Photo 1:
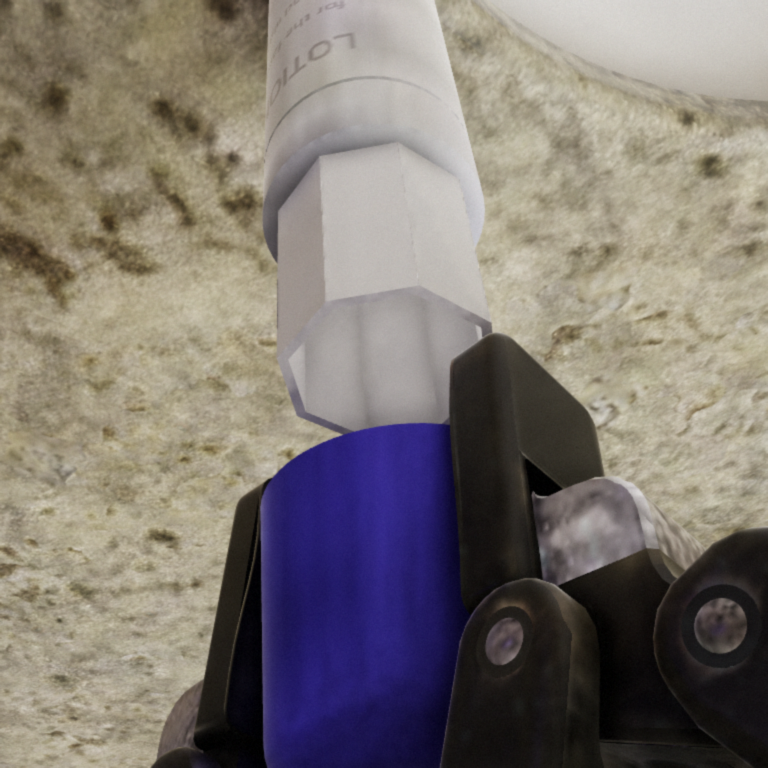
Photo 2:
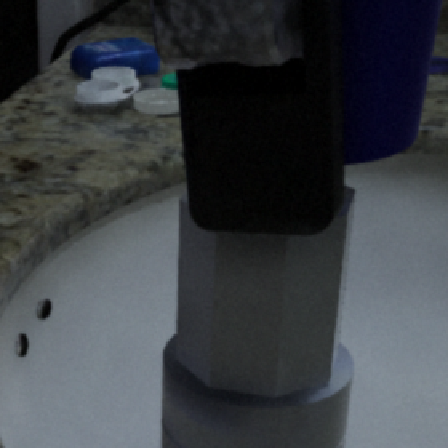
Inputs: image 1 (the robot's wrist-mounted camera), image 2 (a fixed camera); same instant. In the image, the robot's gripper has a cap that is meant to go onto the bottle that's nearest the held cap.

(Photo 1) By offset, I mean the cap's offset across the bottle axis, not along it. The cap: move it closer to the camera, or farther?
Closer

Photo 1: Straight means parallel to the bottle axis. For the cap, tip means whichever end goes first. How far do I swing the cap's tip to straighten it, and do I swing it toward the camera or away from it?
5°, away from the camera

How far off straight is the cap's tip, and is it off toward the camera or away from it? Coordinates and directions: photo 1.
5°, toward the camera

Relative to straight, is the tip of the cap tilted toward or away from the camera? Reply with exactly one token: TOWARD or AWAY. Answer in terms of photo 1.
TOWARD
